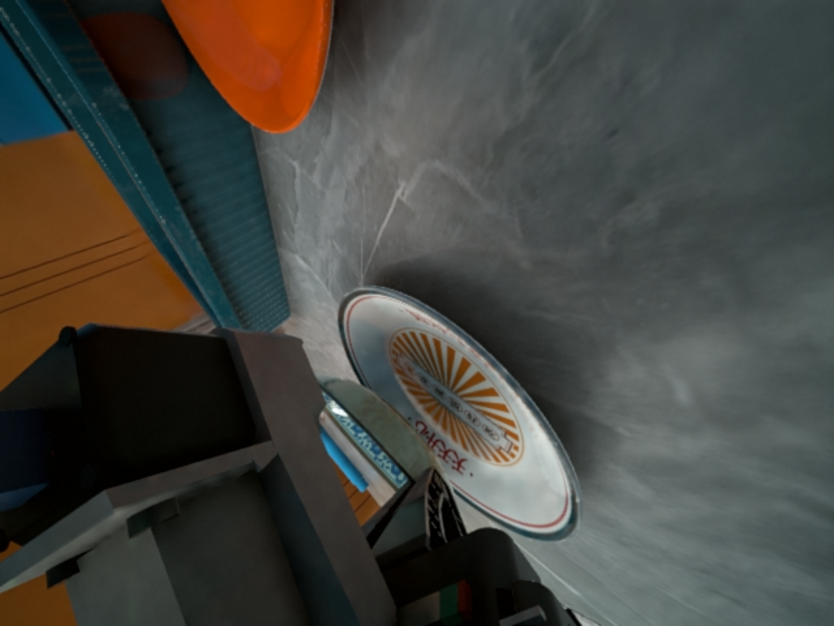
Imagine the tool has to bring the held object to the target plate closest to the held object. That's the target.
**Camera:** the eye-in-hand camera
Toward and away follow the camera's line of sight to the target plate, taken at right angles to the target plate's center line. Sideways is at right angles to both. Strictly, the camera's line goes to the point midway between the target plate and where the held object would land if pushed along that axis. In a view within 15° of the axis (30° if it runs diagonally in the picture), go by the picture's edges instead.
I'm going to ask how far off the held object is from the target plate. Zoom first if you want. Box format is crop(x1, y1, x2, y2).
crop(210, 120, 700, 610)
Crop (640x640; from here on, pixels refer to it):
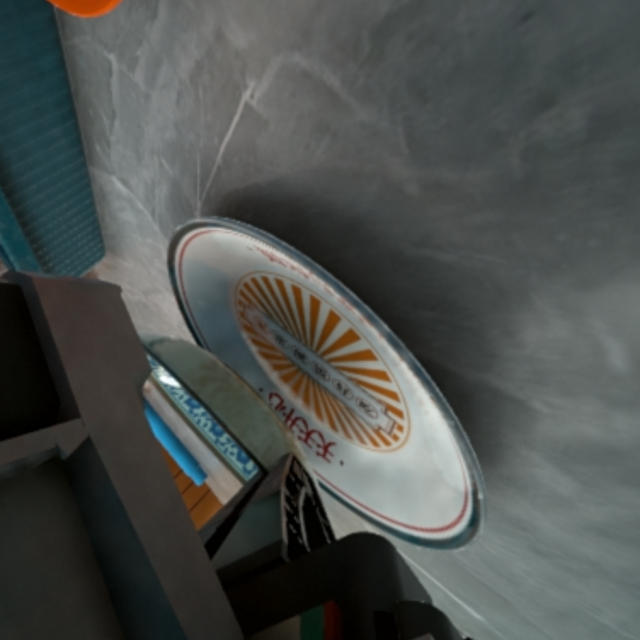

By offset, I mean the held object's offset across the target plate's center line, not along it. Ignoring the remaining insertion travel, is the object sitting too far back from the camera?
Yes.

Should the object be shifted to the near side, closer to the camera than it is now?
Yes

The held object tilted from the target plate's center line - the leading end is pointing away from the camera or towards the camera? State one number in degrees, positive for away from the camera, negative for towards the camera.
-4.9

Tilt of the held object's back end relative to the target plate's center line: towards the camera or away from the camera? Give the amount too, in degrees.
4.9° away

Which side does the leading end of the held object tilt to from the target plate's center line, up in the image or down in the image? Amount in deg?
3.2° up

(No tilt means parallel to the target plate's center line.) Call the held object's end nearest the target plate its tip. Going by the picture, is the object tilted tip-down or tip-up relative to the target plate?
tip-up
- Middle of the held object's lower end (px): (247, 403)
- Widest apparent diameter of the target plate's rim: 418 px
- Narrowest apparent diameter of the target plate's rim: 150 px
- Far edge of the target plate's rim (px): (251, 418)
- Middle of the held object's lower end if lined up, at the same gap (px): (271, 401)
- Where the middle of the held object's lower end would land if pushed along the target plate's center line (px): (260, 390)
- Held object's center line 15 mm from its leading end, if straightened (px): (226, 423)
